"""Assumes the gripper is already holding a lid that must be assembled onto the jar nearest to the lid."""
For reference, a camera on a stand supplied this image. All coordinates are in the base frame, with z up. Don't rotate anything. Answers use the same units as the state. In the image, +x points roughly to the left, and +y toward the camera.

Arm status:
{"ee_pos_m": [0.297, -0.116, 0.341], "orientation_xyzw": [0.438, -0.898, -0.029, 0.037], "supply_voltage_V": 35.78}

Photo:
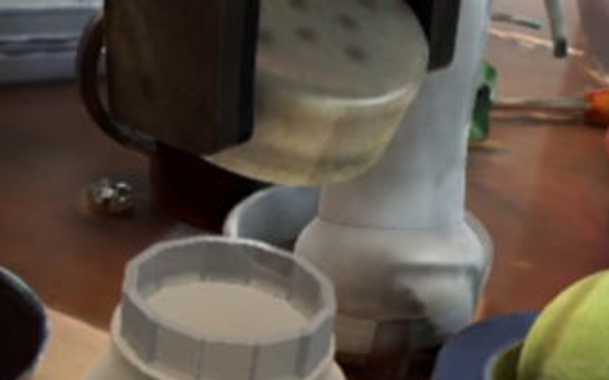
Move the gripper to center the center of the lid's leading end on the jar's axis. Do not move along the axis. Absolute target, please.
[0.297, -0.114, 0.341]
